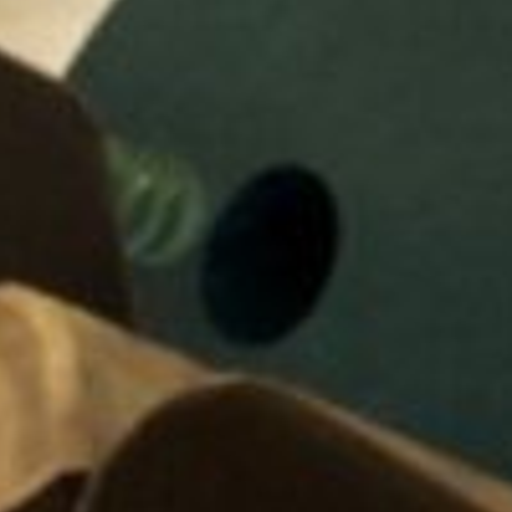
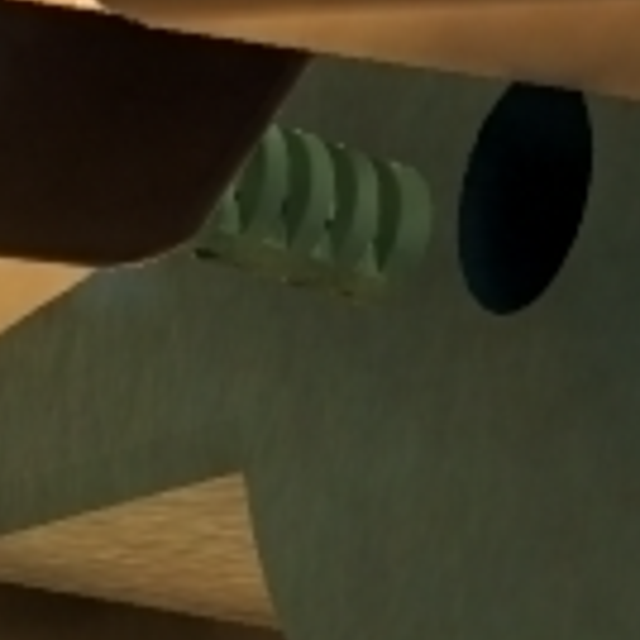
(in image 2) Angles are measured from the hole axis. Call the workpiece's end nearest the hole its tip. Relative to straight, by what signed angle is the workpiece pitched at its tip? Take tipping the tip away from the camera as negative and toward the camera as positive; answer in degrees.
-6°
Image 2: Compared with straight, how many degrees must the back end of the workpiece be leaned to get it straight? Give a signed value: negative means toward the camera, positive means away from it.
+6°
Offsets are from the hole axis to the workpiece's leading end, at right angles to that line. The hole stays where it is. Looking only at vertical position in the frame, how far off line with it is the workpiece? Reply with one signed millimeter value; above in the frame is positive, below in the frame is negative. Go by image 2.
-3 mm
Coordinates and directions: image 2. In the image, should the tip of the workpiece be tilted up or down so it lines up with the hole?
up
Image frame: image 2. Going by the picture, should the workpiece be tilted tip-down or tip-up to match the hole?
tip-up
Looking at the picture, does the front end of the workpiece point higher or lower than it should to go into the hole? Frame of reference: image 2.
lower
